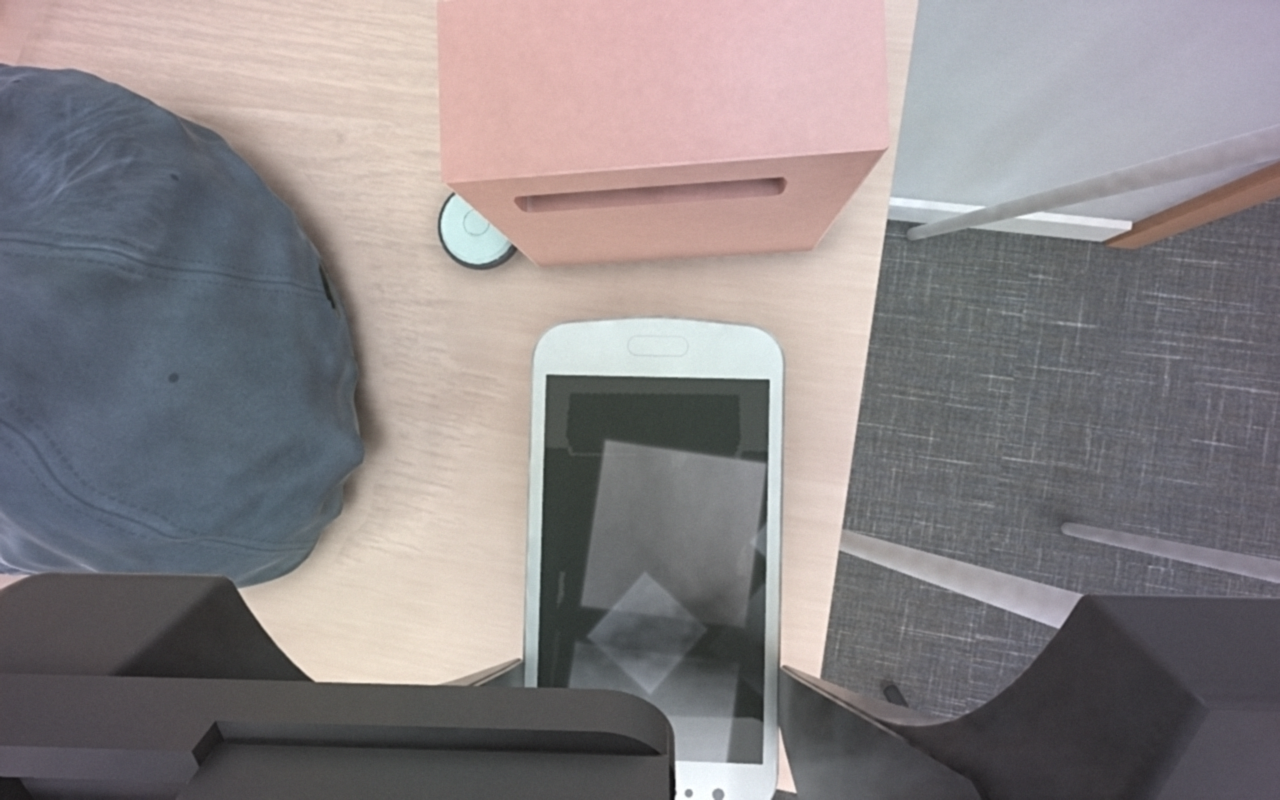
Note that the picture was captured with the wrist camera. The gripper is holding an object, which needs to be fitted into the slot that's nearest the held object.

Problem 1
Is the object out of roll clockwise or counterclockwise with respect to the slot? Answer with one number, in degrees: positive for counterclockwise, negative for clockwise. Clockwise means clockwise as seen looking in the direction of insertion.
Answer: -4
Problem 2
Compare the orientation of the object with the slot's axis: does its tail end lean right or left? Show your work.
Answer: Leading end at [658, 315]
50 mm back along its center line: [654, 502]
If it were straight, that would be at [664, 502]
The difference has a component of 10.4 px left
At about 3.75 px/mm, that's 10.4 / 3.75 = 2.8 mm
Its tail end leans asin(2.8 / 50) = 3° that way, so its leading end points right
Answer: Left
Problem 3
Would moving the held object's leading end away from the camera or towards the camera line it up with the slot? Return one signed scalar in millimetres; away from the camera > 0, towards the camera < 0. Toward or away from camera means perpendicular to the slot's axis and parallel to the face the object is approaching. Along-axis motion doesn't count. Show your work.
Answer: Leading end at [658, 315], slot at [648, 196]
Gap along the axis ≈ 31.1 mm
Pushed straight in, it lands at [655, 200]
Its miss has a component of 5.2 px away from the camera
Scale that way ≈ 1.43 px/mm
Offset = 5.2 / 1.43 = 3.6 mm
Answer: -3.6
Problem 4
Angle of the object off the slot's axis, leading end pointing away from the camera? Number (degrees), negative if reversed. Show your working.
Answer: If it were straight, the object would be seen about 80° from end-on
It's seen about 80° from end-on
Its tail end leans 80 - 80 = 0°
Answer: 0
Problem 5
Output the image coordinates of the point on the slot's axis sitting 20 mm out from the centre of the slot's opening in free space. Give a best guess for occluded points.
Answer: [650, 271]
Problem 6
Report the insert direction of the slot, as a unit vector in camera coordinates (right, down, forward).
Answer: [-0.03, -1.00, 0.02]
